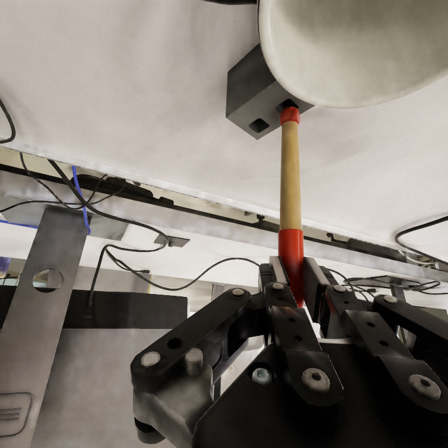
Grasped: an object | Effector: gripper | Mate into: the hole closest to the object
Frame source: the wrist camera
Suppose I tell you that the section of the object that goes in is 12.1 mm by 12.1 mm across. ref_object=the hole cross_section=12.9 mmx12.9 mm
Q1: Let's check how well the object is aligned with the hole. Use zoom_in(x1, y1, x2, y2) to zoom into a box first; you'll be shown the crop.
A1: zoom_in(230, 80, 330, 180)
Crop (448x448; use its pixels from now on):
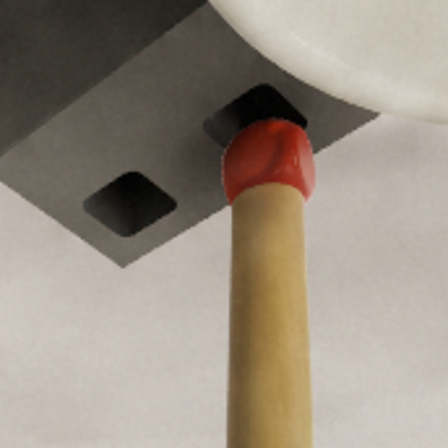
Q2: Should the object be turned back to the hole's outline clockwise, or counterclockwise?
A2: counterclockwise
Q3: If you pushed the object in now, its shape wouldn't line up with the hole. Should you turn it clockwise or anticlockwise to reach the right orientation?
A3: Turn it anticlockwise.
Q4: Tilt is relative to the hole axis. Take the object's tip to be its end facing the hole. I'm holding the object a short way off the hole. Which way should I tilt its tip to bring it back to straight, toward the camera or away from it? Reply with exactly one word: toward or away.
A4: away
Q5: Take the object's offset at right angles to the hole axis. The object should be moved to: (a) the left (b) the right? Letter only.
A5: a
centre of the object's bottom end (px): [268, 135]
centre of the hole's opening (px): [254, 125]
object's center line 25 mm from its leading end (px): [269, 280]
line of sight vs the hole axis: 46°
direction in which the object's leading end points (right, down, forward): [0.05, -0.98, 0.21]
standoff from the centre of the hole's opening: 2.4 mm
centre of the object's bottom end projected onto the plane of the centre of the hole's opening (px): [267, 123]
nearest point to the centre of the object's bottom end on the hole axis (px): [255, 137]
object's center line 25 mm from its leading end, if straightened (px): [276, 265]
